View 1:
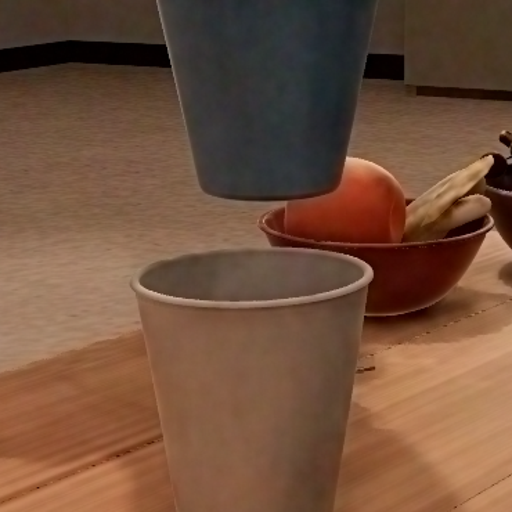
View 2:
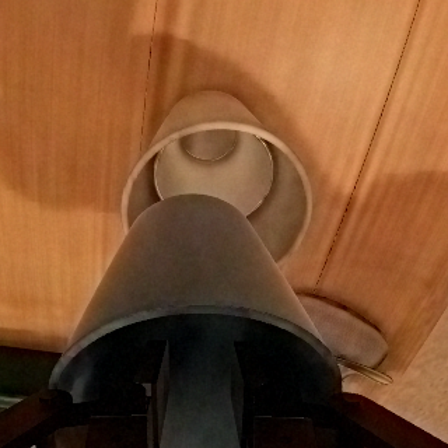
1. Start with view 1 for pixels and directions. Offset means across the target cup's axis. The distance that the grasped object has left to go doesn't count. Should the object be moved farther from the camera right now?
Yes

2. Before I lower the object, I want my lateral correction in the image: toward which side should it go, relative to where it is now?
The left.
